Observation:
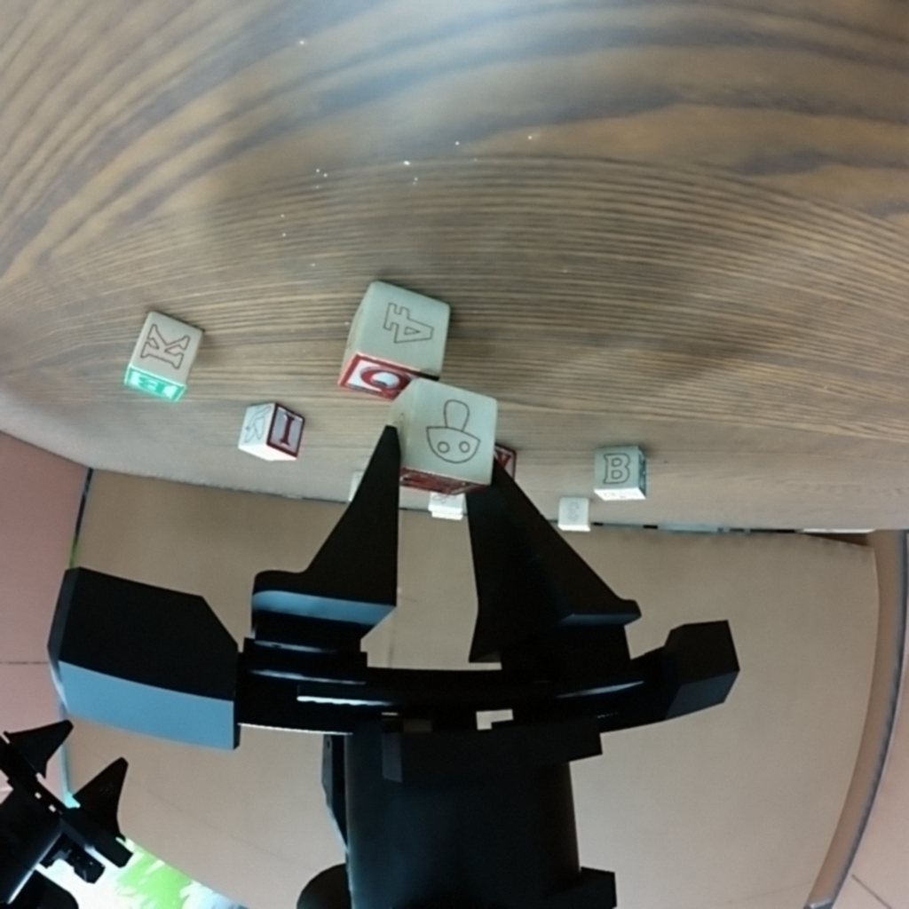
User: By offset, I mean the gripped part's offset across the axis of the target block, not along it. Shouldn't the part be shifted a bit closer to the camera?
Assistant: Yes
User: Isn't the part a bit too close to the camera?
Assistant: No
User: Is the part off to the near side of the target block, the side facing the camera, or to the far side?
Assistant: far
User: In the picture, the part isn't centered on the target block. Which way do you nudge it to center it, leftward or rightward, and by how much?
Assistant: Leftward, 21 mm
